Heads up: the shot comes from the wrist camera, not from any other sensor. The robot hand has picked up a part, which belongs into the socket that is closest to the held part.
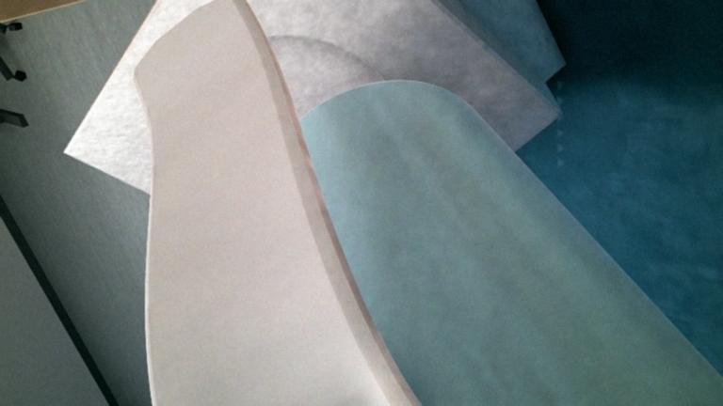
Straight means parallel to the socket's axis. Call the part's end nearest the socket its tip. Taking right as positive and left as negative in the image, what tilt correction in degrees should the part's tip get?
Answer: 10°

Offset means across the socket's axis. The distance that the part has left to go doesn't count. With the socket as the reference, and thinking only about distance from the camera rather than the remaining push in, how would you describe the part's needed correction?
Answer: Further from the camera

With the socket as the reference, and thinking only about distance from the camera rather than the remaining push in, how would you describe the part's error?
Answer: Closer to the camera than the target

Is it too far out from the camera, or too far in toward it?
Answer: Too far in toward the camera, 5 mm.

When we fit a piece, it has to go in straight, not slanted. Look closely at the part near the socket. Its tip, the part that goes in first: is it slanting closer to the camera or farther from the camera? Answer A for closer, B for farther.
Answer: B

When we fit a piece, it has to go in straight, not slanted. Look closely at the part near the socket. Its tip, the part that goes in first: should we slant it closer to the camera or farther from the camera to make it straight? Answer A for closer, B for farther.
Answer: A

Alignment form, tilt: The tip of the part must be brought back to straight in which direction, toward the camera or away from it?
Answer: The tip must be brought back 2° toward the camera.

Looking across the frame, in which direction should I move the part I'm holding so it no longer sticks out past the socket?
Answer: To the left.

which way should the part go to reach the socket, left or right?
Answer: left

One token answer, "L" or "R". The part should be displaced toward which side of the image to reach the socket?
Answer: L
